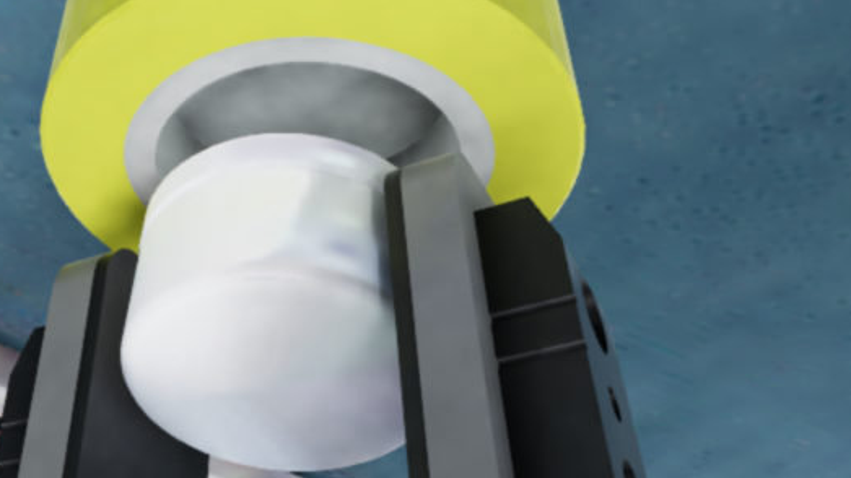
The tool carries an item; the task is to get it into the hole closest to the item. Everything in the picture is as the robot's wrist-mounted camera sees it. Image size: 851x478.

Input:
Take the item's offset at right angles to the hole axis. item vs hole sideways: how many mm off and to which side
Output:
1.6 mm, left

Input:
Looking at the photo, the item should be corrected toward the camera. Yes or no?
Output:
Yes

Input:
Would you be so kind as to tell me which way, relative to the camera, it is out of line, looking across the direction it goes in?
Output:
Away from the camera

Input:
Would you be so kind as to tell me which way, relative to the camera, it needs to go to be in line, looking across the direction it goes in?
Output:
Toward the camera

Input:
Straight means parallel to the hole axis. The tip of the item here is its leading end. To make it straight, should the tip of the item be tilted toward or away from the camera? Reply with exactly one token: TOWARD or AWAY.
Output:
TOWARD
